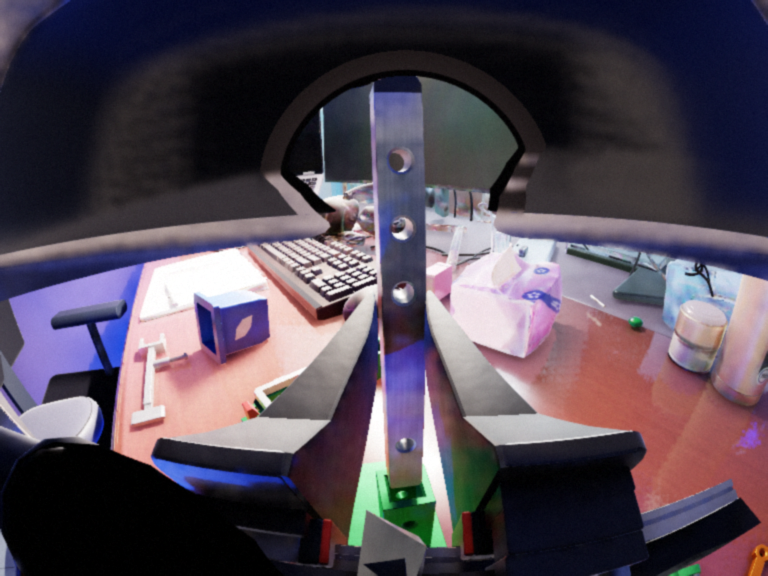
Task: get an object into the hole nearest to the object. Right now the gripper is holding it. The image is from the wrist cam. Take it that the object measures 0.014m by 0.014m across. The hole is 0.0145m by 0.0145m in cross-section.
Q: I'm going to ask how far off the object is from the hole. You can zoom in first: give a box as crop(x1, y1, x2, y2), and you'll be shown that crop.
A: crop(330, 390, 470, 530)
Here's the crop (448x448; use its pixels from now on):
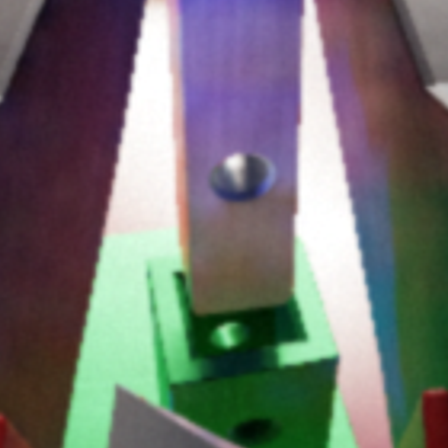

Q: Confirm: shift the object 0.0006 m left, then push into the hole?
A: No. That move goes the wrong way. Tilt the object's rear end 4° to the near side, pivoting on its lower end. Shift the object 0.0006 m right. Then push it straight in.

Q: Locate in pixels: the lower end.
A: (234, 279)

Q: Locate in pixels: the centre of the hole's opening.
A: (238, 306)

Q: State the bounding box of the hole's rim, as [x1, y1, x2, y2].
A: [177, 258, 304, 357]

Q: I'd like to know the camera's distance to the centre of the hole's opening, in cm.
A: 17.0 cm

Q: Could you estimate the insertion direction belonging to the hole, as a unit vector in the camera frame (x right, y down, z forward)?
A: [0.04, 0.93, 0.37]

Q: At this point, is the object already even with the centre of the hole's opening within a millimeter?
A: no

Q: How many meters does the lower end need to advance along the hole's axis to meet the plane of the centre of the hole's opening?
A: 0.0070 m

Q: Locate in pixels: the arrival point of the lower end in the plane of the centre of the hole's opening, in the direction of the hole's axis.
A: (234, 307)

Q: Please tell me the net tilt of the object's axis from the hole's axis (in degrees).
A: 4°
